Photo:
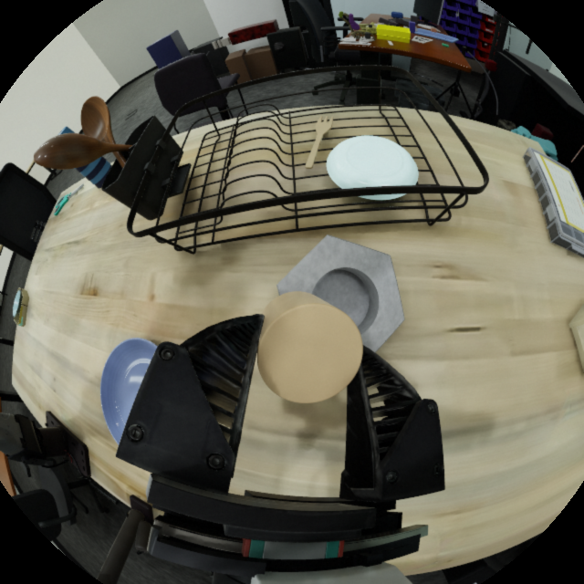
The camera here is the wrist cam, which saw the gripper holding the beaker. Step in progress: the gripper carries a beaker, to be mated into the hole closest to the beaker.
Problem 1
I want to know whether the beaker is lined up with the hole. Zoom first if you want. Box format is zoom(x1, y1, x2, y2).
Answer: zoom(130, 230, 410, 510)
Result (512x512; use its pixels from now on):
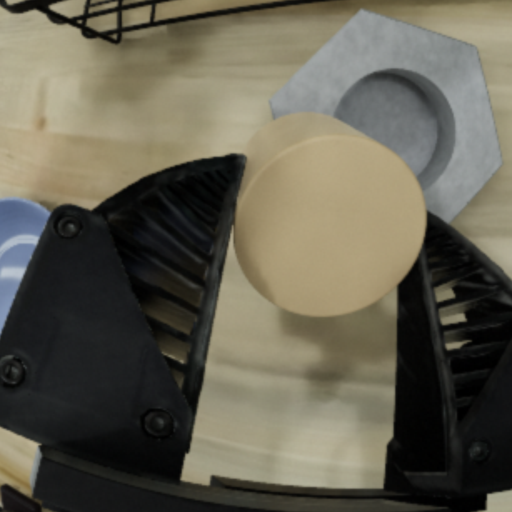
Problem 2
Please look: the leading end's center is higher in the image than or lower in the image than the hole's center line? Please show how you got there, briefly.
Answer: Leading end at (305, 182), hole at (395, 134)
Gap along the axis ≈ 19.1 mm
Pushed straight in, it lands at (301, 174)
Its miss has a component of 38.8 px down in the image
Scale that way ≈ 2.17 px/mm
Offset = 38.8 / 2.17 = 17.9 mm
Final answer: Lower
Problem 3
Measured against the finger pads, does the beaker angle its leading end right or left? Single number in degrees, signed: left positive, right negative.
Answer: 1
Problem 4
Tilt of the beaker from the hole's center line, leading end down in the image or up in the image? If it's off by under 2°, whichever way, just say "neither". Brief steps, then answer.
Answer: Leading end at (305, 182)
50 mm back along its center line: (329, 225)
If it were straight, that would be at (318, 210)
The difference has a component of 15.3 px down in the image
At about 3.2 px/mm, that's 15.3 / 3.2 = 4.8 mm
Its back end leans asin(4.8 / 50) = 6° that way, so its leading end points up in the image
Final answer: Up
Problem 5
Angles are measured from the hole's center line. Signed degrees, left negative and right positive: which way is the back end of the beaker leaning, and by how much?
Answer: +4°
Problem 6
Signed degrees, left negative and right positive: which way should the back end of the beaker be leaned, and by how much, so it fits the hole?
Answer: -4°
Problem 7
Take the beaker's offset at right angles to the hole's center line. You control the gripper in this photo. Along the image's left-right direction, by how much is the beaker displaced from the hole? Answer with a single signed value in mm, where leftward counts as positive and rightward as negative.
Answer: +43.8 mm
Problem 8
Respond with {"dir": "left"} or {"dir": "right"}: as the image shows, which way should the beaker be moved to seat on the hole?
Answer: {"dir": "right"}
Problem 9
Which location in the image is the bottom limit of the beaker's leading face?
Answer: (303, 246)
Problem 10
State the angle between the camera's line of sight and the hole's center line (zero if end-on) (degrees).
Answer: 17
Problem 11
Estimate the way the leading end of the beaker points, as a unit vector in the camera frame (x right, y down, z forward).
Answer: [-0.13, -0.11, 0.98]
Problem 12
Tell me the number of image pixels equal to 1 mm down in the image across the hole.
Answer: 2.2
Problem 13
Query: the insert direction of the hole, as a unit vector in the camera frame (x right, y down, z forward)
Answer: [-0.06, -0.02, 1.00]
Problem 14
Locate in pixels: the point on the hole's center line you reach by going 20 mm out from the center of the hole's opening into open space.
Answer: (409, 137)
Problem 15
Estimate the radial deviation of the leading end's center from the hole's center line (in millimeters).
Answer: 47.3
